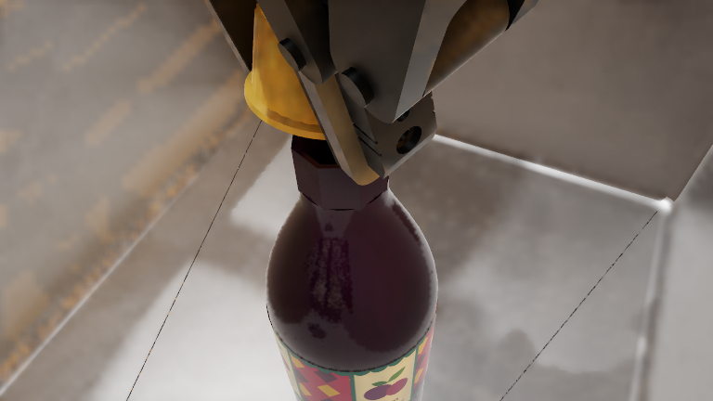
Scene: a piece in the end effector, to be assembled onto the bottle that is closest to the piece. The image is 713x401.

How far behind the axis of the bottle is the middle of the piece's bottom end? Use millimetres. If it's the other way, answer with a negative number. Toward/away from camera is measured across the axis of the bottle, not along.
-4
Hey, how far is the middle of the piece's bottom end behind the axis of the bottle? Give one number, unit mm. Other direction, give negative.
-4
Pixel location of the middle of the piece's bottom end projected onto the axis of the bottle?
[336, 84]
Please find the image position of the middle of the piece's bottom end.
[317, 97]
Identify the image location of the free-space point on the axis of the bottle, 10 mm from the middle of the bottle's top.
[337, 103]
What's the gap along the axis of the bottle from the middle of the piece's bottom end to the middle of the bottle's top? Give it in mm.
16 mm
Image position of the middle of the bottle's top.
[339, 133]
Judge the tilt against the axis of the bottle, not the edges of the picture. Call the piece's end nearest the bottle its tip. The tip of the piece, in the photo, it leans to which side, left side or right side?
left
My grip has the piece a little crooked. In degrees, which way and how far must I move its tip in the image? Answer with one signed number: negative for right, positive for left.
-12°
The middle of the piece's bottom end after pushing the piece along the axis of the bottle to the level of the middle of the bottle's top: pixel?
[323, 145]
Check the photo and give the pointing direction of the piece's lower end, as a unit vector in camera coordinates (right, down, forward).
[-0.16, 0.74, 0.66]
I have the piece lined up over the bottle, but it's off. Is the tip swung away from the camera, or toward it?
Toward the camera.
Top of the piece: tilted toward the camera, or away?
Away
